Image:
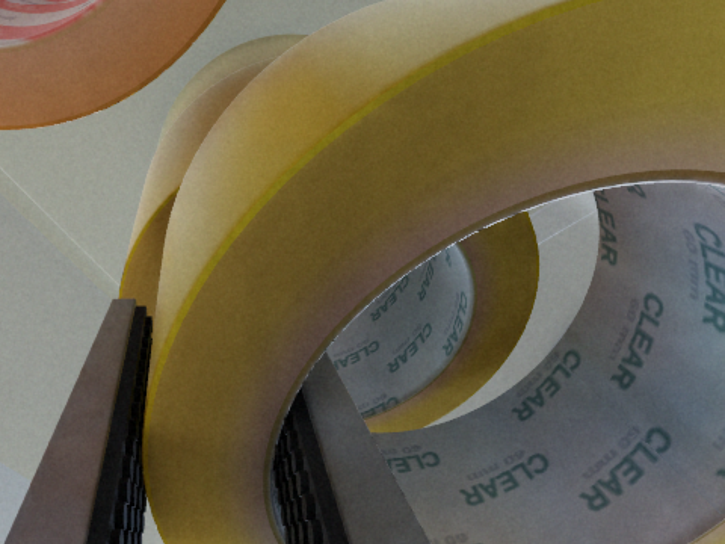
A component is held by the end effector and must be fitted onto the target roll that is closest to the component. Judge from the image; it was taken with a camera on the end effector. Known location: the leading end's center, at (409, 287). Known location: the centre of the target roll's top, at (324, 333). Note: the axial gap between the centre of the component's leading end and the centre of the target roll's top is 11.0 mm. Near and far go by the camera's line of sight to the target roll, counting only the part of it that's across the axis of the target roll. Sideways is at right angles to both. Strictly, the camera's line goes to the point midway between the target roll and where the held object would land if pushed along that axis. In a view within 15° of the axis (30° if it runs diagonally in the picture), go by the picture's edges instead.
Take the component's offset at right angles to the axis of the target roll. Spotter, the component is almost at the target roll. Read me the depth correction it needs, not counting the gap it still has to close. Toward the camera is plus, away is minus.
-14.6 mm

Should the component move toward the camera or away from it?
away

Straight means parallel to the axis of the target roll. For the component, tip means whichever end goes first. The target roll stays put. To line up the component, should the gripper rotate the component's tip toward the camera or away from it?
Rotate the tip 7° toward the camera.

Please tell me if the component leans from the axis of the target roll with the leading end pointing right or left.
Left

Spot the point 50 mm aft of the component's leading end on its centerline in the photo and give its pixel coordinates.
(510, 417)

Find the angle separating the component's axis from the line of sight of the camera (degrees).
34 degrees

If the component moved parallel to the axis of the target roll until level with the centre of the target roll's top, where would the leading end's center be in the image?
(398, 264)

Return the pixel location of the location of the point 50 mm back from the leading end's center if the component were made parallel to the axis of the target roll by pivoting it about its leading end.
(483, 448)

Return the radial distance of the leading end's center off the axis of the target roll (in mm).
28.7 mm
